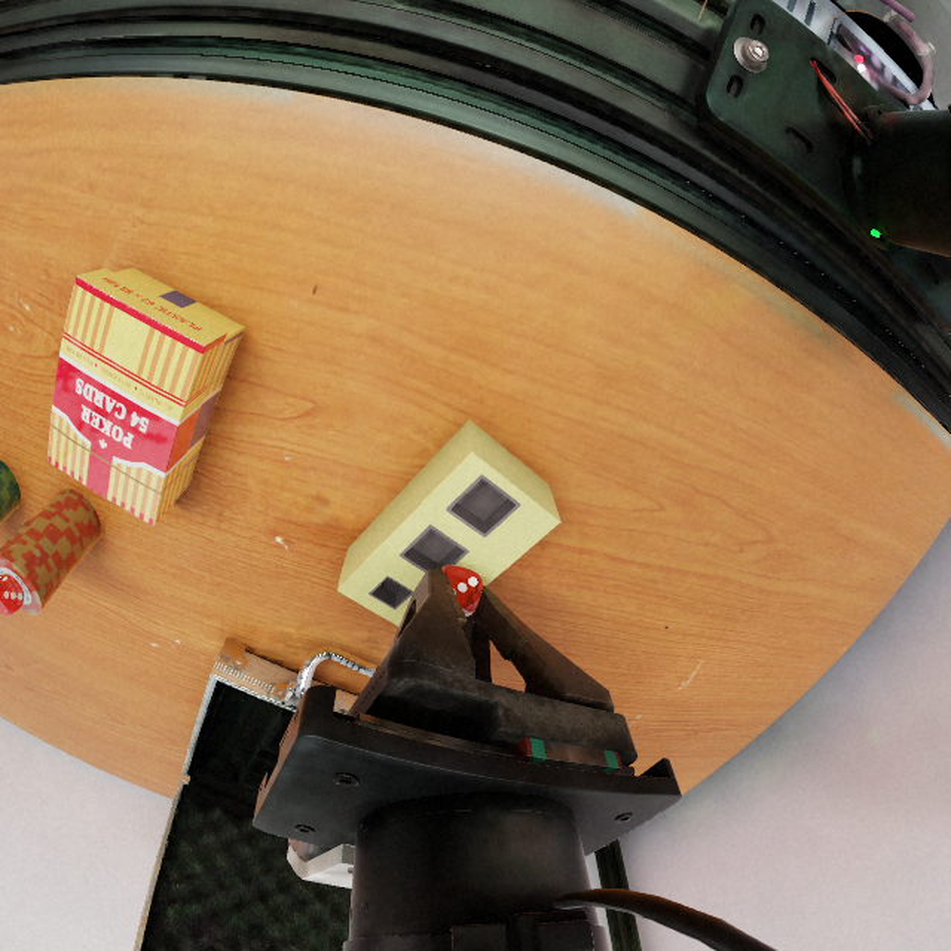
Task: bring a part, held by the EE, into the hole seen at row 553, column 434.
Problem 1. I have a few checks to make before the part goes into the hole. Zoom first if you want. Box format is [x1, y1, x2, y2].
[340, 460, 520, 640]
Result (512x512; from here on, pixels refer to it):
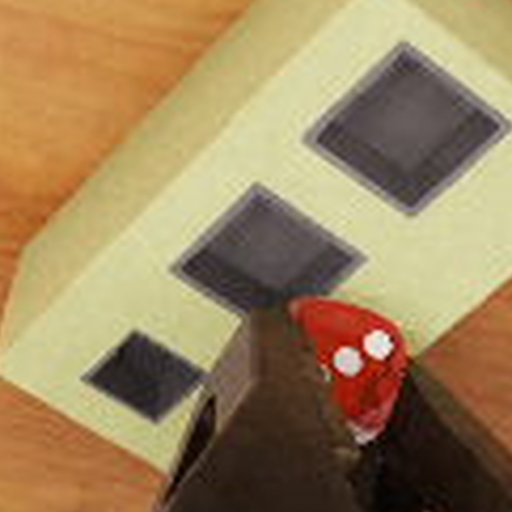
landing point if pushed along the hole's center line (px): (343, 244)
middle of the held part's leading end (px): (345, 318)
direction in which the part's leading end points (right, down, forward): [0.24, -0.85, 0.46]
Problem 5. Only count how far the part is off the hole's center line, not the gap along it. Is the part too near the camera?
Yes
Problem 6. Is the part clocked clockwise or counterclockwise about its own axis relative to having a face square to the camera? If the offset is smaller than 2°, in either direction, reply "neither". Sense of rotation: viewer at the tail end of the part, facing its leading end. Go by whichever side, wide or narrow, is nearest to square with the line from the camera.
clockwise
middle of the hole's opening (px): (267, 264)
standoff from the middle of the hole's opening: 17 mm
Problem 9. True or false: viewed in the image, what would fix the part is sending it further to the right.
False
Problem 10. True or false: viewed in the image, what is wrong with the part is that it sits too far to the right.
True
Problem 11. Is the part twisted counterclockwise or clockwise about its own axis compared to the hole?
counterclockwise
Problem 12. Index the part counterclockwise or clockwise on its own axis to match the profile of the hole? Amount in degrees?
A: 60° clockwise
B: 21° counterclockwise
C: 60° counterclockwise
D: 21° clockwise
D
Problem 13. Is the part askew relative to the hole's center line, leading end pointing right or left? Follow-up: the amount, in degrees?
15° right
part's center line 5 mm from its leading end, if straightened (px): (346, 341)
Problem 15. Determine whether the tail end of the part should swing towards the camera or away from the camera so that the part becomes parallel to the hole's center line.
towards
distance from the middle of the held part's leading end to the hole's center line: 12 mm
